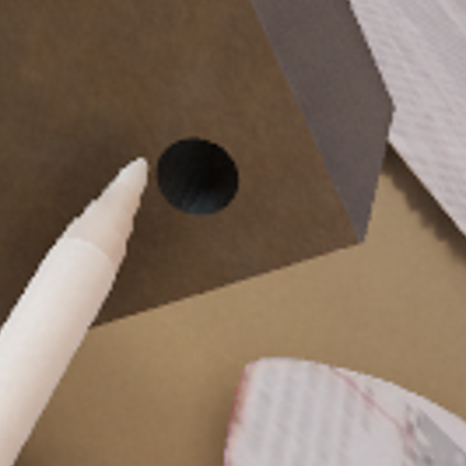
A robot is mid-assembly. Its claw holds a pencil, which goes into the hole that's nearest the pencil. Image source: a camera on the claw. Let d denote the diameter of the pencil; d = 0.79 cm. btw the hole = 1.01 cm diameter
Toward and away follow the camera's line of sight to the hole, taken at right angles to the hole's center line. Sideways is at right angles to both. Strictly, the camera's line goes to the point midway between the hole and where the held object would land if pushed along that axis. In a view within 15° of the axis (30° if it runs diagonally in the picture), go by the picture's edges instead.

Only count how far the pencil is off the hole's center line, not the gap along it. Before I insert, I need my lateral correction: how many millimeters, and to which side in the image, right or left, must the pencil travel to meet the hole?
6.5 mm, right
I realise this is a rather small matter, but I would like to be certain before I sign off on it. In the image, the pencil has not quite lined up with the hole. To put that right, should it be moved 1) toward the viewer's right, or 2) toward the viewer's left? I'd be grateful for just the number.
1
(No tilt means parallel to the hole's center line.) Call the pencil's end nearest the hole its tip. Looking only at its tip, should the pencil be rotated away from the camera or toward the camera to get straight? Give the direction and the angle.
Away from the camera, 23°
